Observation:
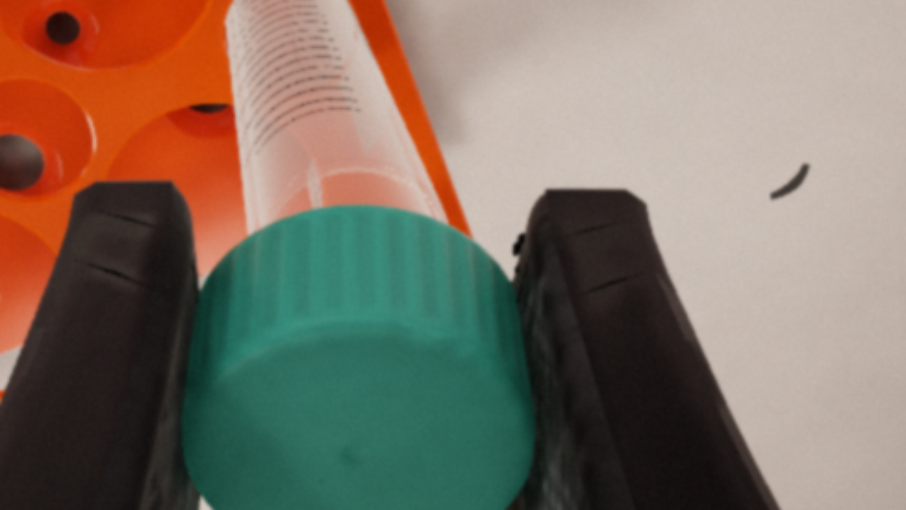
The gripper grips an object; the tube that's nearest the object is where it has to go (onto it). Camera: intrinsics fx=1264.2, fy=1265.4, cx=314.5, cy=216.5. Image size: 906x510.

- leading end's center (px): [356, 335]
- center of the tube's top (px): [351, 252]
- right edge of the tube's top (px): [450, 227]
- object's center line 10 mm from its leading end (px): [359, 449]
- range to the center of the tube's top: 10.4 cm
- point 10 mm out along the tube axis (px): [367, 310]
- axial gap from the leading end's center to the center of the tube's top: 22 mm
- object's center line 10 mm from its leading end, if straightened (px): [377, 421]
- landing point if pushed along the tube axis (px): [324, 201]

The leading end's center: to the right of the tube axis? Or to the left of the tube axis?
left

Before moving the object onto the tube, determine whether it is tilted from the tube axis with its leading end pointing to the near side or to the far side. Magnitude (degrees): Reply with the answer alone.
near side, 10°

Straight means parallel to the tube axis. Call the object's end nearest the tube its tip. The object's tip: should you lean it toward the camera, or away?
away

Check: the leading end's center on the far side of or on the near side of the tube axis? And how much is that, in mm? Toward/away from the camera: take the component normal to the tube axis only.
near side, 5 mm

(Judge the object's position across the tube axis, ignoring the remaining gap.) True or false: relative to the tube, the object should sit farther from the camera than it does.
True

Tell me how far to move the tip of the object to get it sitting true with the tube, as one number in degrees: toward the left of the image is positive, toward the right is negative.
8°
